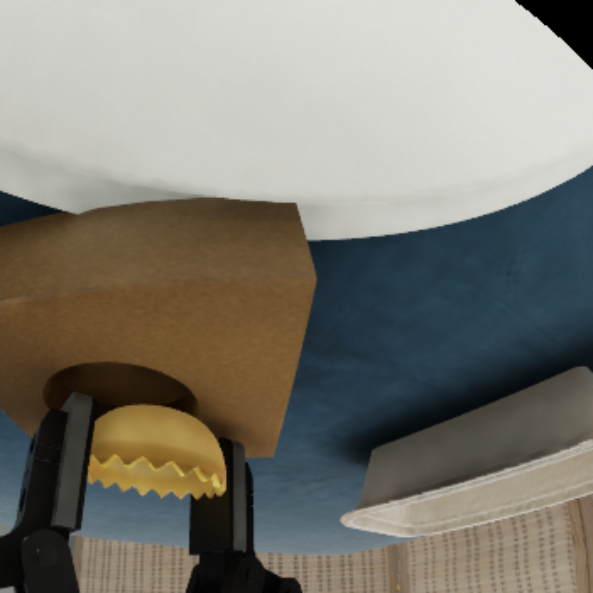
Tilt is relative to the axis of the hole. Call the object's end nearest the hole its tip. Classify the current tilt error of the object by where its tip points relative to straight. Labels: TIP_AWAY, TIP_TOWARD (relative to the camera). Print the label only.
TIP_TOWARD
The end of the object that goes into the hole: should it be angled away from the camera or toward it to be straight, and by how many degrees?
Away from the camera, 7°
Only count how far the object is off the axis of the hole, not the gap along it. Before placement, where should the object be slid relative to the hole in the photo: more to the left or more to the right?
It should be slid more to the left.
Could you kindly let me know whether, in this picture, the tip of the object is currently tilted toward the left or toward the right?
The tip is tilted toward the right.
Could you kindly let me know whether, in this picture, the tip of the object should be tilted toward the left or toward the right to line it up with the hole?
The tip should be tilted toward the left.
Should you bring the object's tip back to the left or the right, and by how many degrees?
The left, 3°
